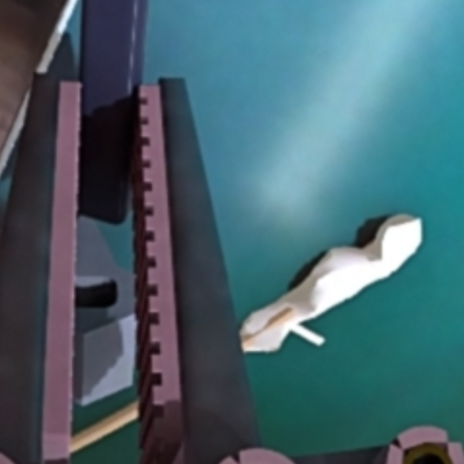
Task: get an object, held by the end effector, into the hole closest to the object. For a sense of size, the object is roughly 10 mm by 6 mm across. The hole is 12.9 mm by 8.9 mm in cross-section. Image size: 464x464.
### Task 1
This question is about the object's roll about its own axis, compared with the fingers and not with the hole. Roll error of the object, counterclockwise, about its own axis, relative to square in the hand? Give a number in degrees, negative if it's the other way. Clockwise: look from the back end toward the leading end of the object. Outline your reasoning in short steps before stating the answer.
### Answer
Across its leading end, its midline runs from [76, 207] to [127, 222]
Square in the fingers, that would run from [74, 214] to [129, 215]
So it's rolled about 22° clockwise
So: -22
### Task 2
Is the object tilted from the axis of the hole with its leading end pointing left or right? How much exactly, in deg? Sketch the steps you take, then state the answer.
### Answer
Leading end at [101, 215]
30 mm back along its center line: [110, 72]
If it were straight, that would be at [106, 69]
The difference has a component of 3.9 px right
At about 6.3 px/mm, that's 3.9 / 6.3 = 0.6 mm
Its back end leans asin(0.6 / 30) = 1° that way, so its leading end points left
So: 1° left
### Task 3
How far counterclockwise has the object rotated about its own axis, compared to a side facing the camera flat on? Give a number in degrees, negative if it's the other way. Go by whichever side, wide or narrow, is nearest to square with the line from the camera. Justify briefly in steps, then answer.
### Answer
Across its leading end, its midline runs from [76, 207] to [127, 222]
Square to the camera, that would run from [74, 213] to [129, 216]
So it's rolled about 19° clockwise
So: -19
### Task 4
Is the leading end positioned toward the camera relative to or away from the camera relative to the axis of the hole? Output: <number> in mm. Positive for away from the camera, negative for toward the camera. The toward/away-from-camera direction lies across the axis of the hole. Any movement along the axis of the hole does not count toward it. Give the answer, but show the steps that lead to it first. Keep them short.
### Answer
Leading end at [101, 215], hole at [84, 291]
Gap along the axis ≈ 20.1 mm
Pushed straight in, it lands at [98, 292]
Its miss has a component of 0.4 px toward the camera
Scale that way ≈ 3.54 px/mm
Offset = 0.4 / 3.54 = 0.1 mm
So: -0.1
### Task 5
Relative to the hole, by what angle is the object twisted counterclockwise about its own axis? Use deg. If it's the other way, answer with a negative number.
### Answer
-21
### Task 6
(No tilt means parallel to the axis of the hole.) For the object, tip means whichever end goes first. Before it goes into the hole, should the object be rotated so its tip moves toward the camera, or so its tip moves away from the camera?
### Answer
It should be rotated so its tip moves toward the camera.
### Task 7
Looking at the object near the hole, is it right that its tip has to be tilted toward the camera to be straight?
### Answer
Yes
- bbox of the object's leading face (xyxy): [73, 200, 130, 229]
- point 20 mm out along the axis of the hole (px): [86, 214]
